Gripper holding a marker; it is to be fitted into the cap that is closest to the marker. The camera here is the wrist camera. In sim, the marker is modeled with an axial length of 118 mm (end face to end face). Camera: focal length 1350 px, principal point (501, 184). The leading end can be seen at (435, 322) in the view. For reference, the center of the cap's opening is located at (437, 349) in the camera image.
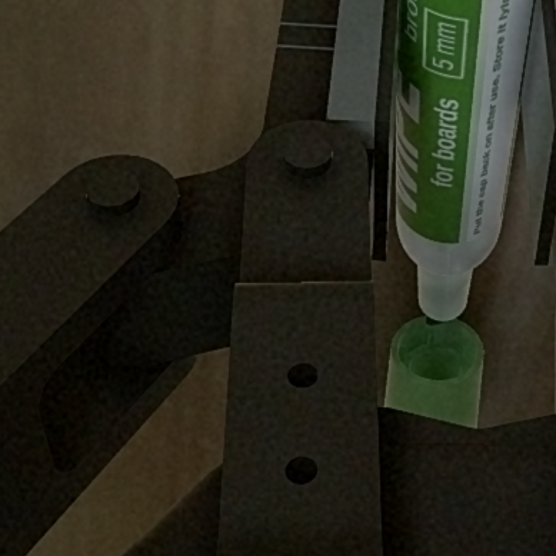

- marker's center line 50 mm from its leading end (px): (448, 142)
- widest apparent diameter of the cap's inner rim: 80 px
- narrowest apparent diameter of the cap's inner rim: 61 px
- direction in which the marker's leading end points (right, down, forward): [-0.08, 0.59, 0.80]
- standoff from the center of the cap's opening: 0.05 cm
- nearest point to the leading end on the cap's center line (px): (437, 346)
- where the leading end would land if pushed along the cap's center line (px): (435, 324)
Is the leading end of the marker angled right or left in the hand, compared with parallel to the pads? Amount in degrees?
0°
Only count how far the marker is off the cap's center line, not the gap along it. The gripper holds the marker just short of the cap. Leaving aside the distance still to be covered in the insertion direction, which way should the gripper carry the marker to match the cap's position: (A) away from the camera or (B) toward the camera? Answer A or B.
B
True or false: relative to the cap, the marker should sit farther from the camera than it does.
False
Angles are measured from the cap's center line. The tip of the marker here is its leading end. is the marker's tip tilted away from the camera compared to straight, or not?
yes
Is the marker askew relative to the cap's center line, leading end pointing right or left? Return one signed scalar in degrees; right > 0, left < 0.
1
